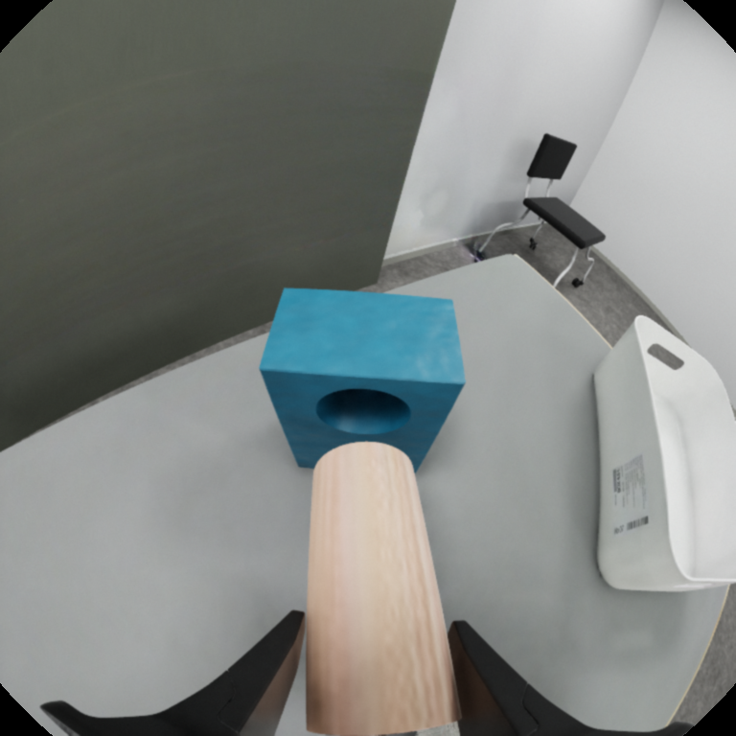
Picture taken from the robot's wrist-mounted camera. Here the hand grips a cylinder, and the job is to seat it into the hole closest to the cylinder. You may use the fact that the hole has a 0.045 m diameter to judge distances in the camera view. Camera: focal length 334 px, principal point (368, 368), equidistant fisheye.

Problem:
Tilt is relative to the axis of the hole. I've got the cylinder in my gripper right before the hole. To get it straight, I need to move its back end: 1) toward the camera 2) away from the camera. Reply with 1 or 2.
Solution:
2
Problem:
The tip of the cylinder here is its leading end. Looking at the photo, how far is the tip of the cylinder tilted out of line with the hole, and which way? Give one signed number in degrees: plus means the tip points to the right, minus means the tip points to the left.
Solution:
-6°
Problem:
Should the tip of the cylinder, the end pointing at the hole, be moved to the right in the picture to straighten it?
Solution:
Yes
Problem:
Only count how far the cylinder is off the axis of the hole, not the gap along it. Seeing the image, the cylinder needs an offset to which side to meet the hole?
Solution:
The left
